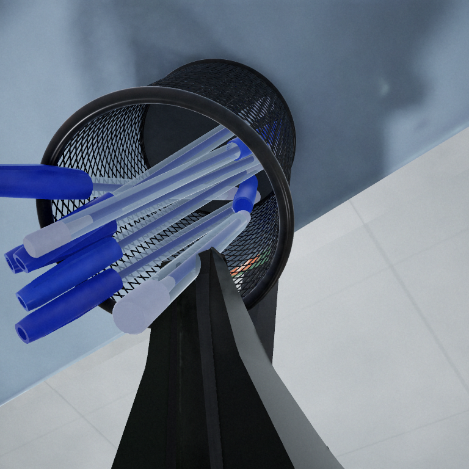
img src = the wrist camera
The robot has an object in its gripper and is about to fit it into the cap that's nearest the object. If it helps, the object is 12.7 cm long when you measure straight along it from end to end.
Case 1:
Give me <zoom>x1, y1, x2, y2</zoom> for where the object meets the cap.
<zoom>210, 170, 310, 270</zoom>
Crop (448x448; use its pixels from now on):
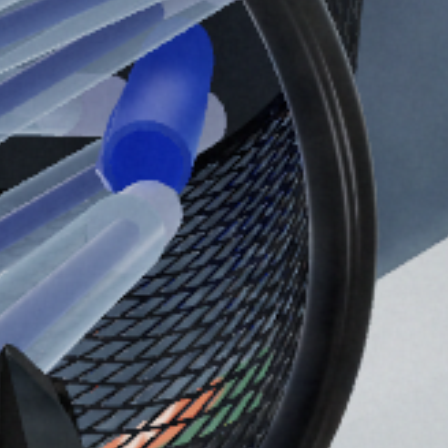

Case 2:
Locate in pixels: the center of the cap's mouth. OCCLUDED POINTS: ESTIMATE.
(146, 163)

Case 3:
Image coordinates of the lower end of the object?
(173, 192)

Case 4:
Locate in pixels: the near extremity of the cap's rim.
(155, 130)

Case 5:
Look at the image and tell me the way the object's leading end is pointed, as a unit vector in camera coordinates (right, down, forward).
[0.21, -0.20, 0.96]

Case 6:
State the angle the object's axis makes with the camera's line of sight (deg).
14°

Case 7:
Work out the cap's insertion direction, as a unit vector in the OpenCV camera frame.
[0.12, -0.42, 0.90]

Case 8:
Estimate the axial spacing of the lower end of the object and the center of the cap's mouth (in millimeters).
3.3 mm

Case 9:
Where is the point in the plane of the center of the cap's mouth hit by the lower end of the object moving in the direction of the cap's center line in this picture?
(176, 179)

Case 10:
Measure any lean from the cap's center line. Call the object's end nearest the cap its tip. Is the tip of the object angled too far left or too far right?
Too far right

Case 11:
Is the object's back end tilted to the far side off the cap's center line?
no

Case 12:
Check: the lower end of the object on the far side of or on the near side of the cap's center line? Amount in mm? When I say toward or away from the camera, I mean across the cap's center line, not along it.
far side, 0.9 mm

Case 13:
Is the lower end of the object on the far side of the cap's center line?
yes
